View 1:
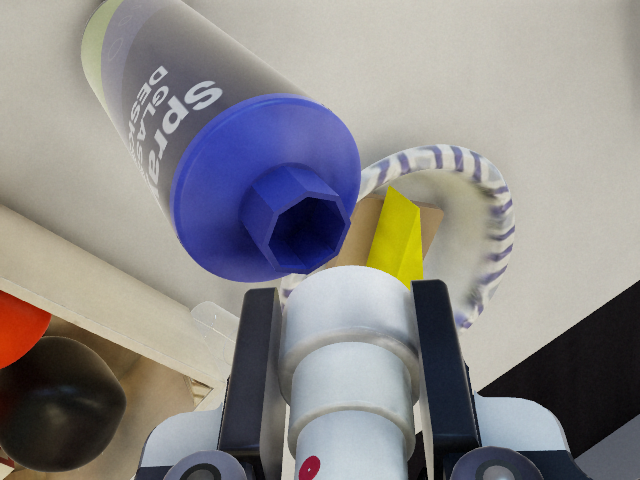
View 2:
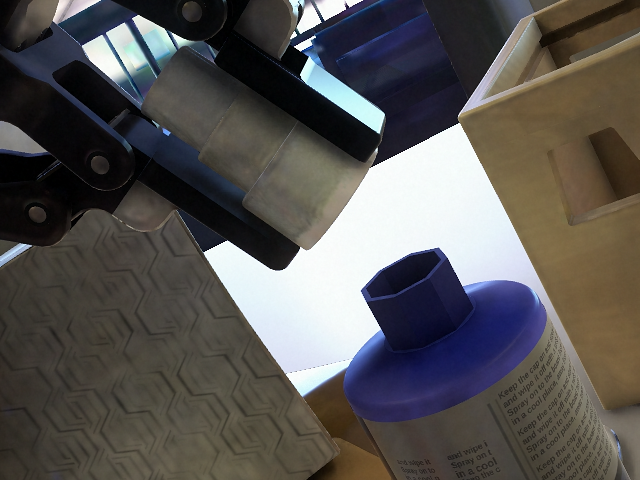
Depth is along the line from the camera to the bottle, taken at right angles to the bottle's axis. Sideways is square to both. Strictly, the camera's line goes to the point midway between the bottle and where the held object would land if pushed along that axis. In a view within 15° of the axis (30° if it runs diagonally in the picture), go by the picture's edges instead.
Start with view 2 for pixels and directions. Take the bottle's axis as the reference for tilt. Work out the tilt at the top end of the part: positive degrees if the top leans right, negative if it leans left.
-27°
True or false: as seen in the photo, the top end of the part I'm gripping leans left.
True
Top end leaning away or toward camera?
away
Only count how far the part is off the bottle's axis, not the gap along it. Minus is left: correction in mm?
4.0 mm
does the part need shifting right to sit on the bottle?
yes
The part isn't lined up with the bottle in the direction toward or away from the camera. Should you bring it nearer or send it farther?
Farther
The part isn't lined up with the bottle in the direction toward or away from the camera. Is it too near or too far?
Too near
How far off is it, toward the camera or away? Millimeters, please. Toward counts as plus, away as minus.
+5.4 mm
